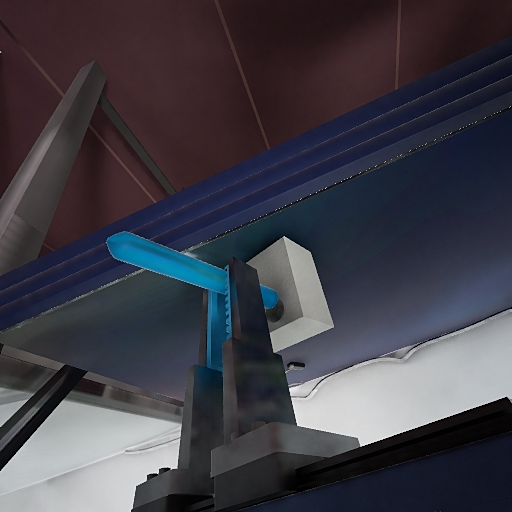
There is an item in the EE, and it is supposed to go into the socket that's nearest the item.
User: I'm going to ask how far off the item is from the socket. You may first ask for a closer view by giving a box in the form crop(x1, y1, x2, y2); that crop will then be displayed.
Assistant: crop(200, 250, 300, 350)
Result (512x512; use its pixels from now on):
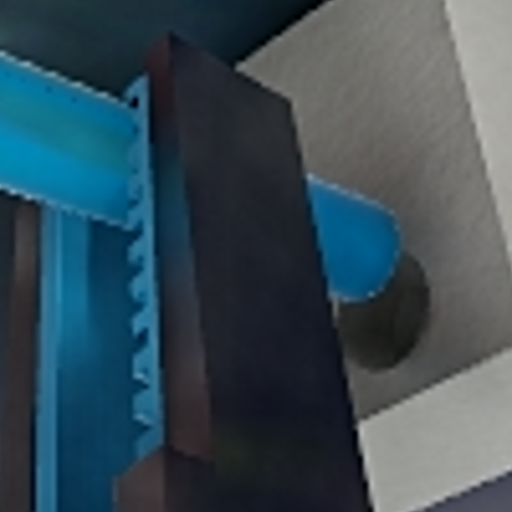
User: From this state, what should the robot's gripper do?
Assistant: Move the item 5.5 mm toward the bottom of the picture and 4.2 mm toward the viewer. Then slide it straight in.
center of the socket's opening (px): (381, 309)
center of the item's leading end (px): (362, 251)
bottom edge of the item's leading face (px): (346, 301)
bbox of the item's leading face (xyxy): [325, 202, 401, 302]
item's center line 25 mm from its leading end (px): (207, 195)
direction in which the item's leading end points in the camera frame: [0.70, 0.34, 0.63]
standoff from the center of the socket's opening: 1.6 mm
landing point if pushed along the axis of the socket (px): (372, 255)
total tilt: 0°
